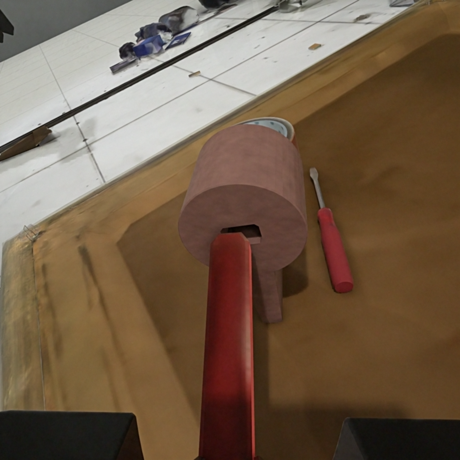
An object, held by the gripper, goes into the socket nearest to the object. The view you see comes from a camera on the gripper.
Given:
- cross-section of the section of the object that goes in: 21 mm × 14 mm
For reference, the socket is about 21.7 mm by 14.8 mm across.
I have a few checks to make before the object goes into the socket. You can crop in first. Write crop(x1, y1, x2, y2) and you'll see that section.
crop(120, 180, 310, 370)
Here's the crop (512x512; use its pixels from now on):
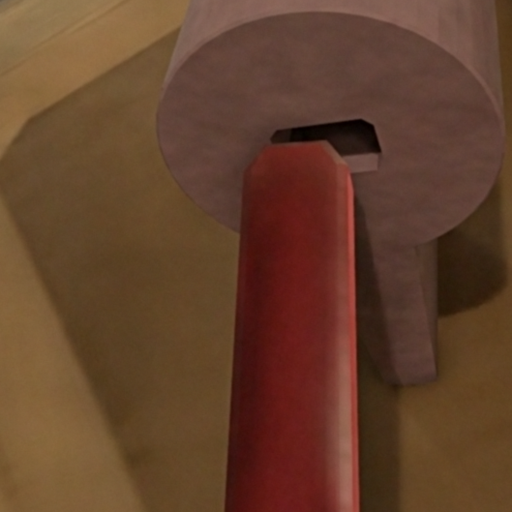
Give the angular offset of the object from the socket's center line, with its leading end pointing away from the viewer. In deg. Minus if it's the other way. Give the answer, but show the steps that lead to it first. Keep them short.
Leading end at (299, 155)
50 mm back along its center line: (292, 398)
If it were straight, that would be at (268, 369)
The difference has a component of 33.4 px away from the viewer
At about 3.1 px/mm, that's 33.4 / 3.1 = 10.8 mm
Its tail end leans asin(10.8 / 50) = 12° that way, so its leading end points toward the viewer
Answer: -12
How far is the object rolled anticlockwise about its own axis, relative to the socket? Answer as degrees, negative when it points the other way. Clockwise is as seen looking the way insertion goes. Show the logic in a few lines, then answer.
Across its leading end, its midline runs from (265, 157) to (334, 153)
Matched to the socket, that would run from (266, 159) to (333, 150)
So it's rolled about 8° clockwise
Answer: -8
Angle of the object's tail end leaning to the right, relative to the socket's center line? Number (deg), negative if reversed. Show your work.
Leading end at (299, 155)
50 mm back along its center line: (292, 398)
If it were straight, that would be at (268, 369)
The difference has a component of 27.6 px to the right
At about 5.89 px/mm, that's 27.6 / 5.89 = 4.7 mm
Its tail end leans asin(4.7 / 50) = 5° that way, so its leading end points to the left
Answer: +5
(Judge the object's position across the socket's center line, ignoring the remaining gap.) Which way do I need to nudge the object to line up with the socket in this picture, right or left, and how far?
Right, 5.5 mm
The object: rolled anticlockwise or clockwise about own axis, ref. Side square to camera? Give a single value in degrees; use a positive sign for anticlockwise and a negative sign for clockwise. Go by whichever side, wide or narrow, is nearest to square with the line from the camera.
+10
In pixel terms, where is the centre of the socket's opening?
(327, 150)
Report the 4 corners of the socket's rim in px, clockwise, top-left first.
(266, 131), (371, 117), (387, 168), (287, 180)
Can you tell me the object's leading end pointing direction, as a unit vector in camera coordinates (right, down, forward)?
[0.03, -0.84, 0.55]
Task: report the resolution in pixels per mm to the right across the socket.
4.9
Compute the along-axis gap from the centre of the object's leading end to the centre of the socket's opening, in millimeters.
2.2
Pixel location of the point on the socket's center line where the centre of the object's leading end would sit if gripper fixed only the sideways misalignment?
(326, 157)
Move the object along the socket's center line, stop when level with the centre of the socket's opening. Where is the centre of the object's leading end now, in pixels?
(300, 147)
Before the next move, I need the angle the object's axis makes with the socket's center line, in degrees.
14
